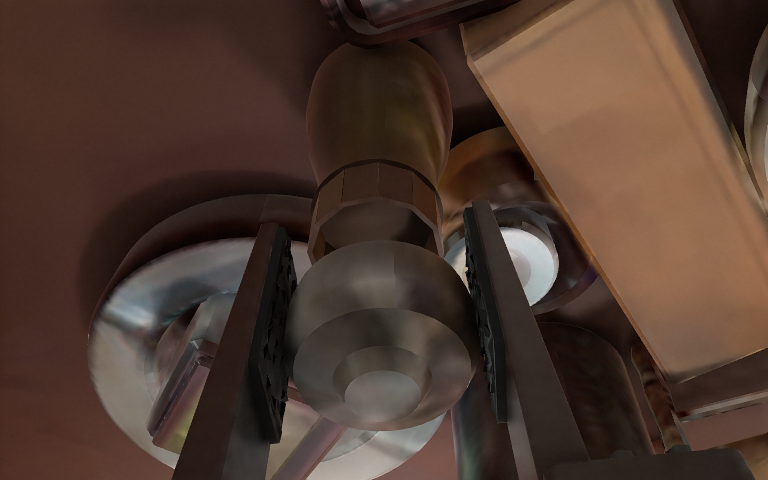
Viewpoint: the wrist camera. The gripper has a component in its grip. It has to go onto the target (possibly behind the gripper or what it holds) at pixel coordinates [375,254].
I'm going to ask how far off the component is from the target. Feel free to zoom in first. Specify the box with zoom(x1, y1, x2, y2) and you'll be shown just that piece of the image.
zoom(230, 70, 590, 430)
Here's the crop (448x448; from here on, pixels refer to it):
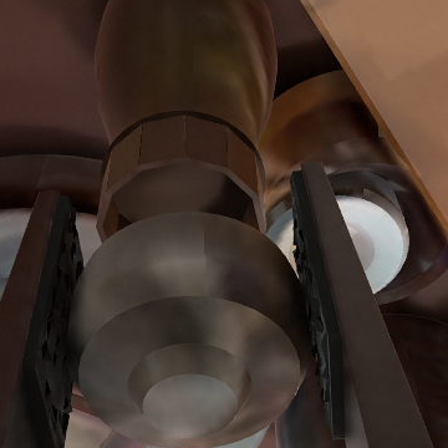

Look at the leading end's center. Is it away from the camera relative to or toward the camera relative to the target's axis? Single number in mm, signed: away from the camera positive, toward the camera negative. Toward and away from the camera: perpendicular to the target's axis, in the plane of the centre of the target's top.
-6

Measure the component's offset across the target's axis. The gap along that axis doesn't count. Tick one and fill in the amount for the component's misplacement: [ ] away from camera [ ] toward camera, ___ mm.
Toward camera, 6 mm

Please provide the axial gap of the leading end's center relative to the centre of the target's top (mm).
30 mm

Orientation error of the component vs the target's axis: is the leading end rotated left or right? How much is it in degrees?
left, 1°

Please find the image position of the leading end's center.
[188, 298]

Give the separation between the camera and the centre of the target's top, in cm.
20.0 cm

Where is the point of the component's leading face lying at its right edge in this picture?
[298, 299]

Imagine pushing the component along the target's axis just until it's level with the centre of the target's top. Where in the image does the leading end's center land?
[189, 205]

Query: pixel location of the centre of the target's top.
[181, 229]

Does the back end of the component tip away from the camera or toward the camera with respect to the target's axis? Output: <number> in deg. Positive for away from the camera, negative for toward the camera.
1
